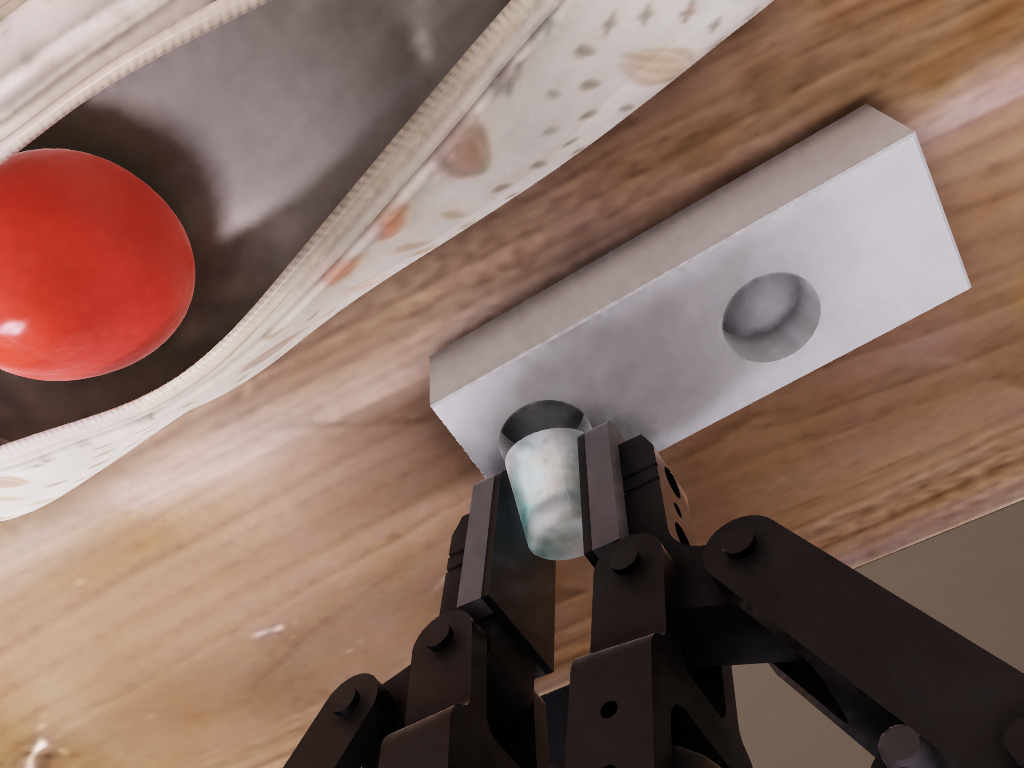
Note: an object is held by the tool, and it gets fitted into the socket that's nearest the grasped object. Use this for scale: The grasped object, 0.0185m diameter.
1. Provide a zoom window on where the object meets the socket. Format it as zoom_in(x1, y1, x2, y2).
zoom_in(440, 340, 690, 590)
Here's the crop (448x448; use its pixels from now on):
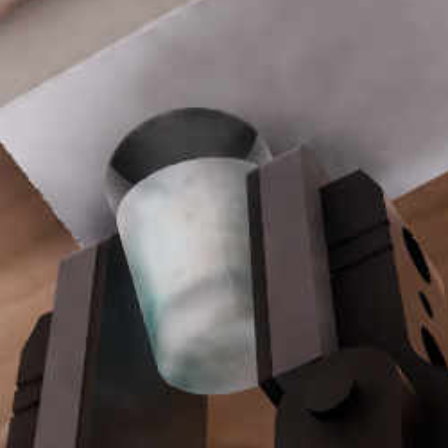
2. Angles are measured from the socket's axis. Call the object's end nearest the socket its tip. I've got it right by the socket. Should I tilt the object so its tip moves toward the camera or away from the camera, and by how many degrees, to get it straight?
Tip away from the camera, 22°
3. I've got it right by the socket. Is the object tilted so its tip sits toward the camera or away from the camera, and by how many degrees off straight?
Tip toward the camera, 22°
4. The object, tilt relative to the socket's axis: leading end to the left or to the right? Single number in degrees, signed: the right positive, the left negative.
-2
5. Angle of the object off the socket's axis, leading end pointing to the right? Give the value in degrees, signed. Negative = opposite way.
-2
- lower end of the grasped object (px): (196, 206)
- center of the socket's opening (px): (190, 180)
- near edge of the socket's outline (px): (175, 109)
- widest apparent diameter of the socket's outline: 170 px
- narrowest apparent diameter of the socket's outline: 141 px
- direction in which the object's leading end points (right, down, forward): [-0.17, -0.76, 0.62]
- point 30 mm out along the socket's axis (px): (223, 343)
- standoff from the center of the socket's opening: 0.0055 m
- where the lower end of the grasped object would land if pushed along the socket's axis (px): (191, 180)
